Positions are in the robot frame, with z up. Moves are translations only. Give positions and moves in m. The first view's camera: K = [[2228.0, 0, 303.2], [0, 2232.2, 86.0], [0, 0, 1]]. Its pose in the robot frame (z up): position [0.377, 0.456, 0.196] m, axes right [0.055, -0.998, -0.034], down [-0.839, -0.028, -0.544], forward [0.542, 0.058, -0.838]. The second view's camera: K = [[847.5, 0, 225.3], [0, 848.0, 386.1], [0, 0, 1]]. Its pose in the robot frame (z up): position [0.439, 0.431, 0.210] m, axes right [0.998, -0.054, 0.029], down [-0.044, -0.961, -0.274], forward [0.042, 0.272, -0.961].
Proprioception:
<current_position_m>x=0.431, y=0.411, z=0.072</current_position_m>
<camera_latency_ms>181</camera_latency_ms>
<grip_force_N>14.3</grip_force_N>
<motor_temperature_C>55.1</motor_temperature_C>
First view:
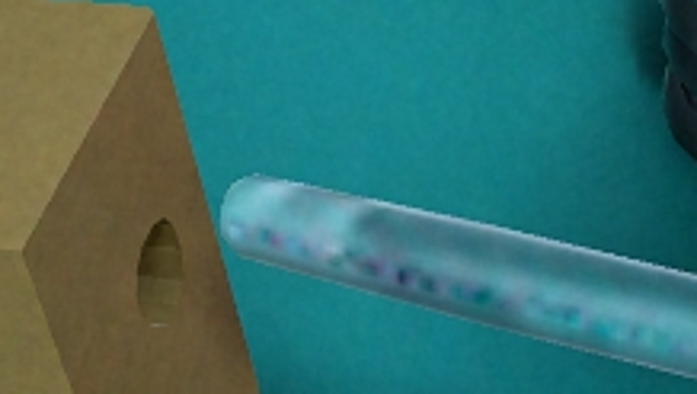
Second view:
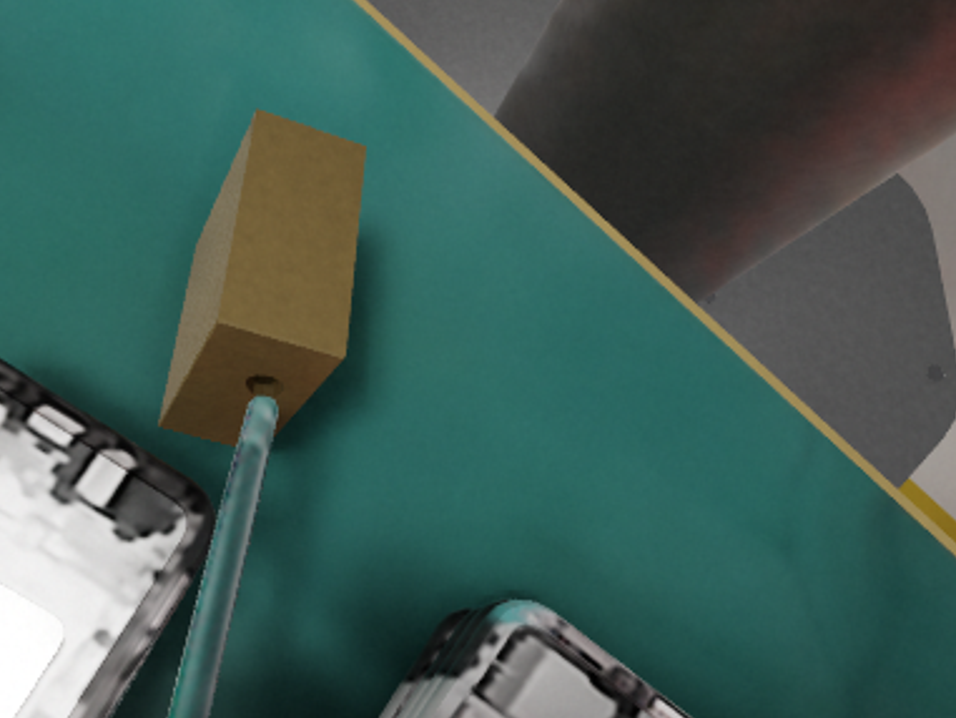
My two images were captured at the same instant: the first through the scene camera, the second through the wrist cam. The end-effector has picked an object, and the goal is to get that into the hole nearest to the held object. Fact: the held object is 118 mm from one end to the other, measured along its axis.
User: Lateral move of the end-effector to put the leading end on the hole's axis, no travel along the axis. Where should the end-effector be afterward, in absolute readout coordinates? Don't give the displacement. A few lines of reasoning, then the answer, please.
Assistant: Now at x=0.431, y=0.411, z=0.072
Move by x=-0.001, y=-0.002, z=-0.009
x: 0.431 - 0.001 = 0.430
y: 0.411 - 0.002 = 0.409
z: 0.072 - 0.009 = 0.063
=> x=0.430, y=0.409, z=0.063
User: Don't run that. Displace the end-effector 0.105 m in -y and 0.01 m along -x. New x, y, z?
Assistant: x=0.421, y=0.306, z=0.072
